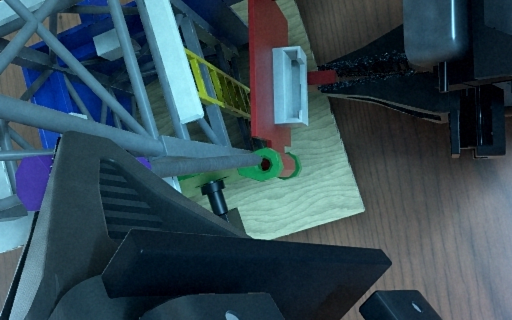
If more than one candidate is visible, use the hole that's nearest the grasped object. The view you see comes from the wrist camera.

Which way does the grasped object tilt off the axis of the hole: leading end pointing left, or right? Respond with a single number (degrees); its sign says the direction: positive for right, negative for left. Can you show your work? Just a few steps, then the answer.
Leading end at [260, 158]
50 mm back along its center line: [195, 166]
If it were straight, that would be at [229, 155]
The difference has a component of 36.4 px left
At about 2.47 px/mm, that's 36.4 / 2.47 = 14.7 mm
Its back end leans asin(14.7 / 50) = 17° that way, so its leading end points right
Answer: 17
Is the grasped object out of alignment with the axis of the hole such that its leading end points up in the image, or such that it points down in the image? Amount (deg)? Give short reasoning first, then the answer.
Leading end at [260, 158]
50 mm back along its center line: [195, 166]
If it were straight, that would be at [229, 155]
The difference has a component of 10.4 px down in the image
At about 2.59 px/mm, that's 10.4 / 2.59 = 4.0 mm
Its back end leans asin(4.0 / 50) = 5° that way, so its leading end points up in the image
Answer: Up, 5 degrees
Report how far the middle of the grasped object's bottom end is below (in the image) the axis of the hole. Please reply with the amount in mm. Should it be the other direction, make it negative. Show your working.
Leading end at [260, 158], hole at [263, 164]
Gap along the axis ≈ 19.8 mm
Pushed straight in, it lands at [269, 160]
Its miss has a component of 4.4 px up in the image
Scale that way ≈ 1.95 px/mm
Offset = 4.4 / 1.95 = 2.3 mm
Answer: -2.3
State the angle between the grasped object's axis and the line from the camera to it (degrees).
31 degrees
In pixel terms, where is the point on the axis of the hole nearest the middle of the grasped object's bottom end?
[253, 163]
